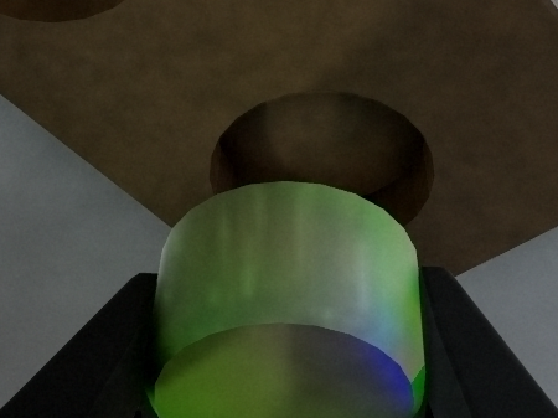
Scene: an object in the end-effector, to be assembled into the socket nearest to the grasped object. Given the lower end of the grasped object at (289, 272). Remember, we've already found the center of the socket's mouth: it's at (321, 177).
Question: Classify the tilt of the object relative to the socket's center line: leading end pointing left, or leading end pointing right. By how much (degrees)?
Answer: right, 1°

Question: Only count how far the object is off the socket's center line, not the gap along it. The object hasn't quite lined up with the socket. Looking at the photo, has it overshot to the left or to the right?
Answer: It has overshot to the left.

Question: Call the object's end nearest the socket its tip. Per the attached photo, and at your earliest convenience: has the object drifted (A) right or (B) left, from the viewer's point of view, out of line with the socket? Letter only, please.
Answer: B

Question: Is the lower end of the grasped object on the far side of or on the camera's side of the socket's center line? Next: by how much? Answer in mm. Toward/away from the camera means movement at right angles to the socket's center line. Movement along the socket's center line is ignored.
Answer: camera's side, 4.2 mm

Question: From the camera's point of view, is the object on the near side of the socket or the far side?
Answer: The near side.

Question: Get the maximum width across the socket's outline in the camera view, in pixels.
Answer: 226 px

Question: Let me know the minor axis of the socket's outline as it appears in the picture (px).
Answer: 163 px

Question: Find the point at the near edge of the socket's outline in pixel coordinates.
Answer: (324, 89)

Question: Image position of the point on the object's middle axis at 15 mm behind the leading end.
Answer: (284, 386)

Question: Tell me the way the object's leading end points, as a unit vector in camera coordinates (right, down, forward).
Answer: [0.01, -0.59, 0.81]

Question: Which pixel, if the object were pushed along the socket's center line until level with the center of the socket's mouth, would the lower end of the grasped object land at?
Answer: (293, 154)
